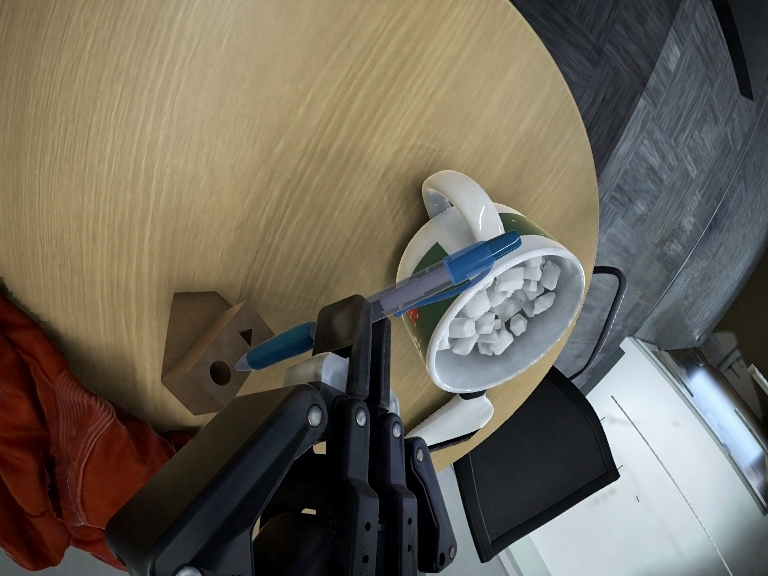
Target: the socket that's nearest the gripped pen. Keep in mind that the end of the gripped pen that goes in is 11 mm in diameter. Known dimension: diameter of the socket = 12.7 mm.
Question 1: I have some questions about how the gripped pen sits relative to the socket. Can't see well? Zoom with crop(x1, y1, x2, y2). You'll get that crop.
crop(180, 330, 290, 440)
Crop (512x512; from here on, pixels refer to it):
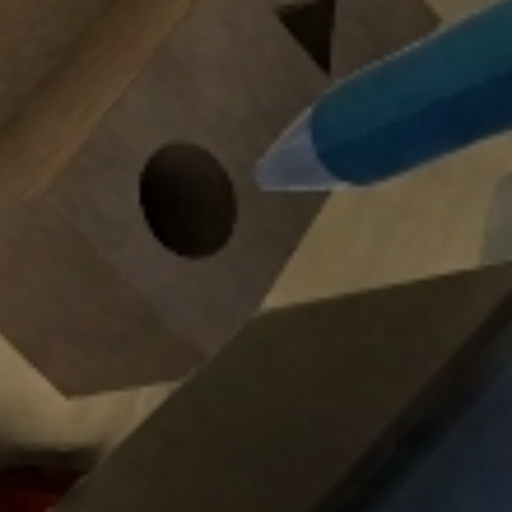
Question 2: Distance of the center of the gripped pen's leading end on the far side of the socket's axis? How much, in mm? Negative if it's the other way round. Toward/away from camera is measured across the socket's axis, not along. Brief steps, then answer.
Leading end at (258, 179), socket at (188, 199)
Gap along the axis ≈ 7.2 mm
Pushed straight in, it lands at (219, 191)
Its miss has a component of 31.9 px away from the camera
Scale that way ≈ 7.29 px/mm
Offset = 31.9 / 7.29 = 4.4 mm
Final answer: +4.4
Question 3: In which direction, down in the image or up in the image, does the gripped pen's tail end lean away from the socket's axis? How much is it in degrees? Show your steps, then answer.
Leading end at (258, 179)
30 mm back along its center line: (453, 92)
If it were straight, that would be at (445, 118)
The difference has a component of 22.0 px up in the image
At about 10.75 px/mm, that's 22.0 / 10.75 = 2.0 mm
Its tail end leans asin(2.0 / 30) = 4° that way, so its leading end points down in the image
Final answer: Up, 4°
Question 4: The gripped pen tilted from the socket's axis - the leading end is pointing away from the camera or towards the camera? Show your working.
Leading end at (258, 179)
30 mm back along its center line: (453, 92)
If it were straight, that would be at (445, 118)
The difference has a component of 16.6 px away from the camera
At about 7.42 px/mm, that's 16.6 / 7.42 = 2.2 mm
Its tail end leans asin(2.2 / 30) = 4° that way, so its leading end points towards the camera
Final answer: Towards
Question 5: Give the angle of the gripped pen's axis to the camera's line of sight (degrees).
43°
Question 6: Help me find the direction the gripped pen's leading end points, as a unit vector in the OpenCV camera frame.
[-0.85, 0.40, 0.34]
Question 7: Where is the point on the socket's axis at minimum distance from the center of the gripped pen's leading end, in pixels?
(226, 187)
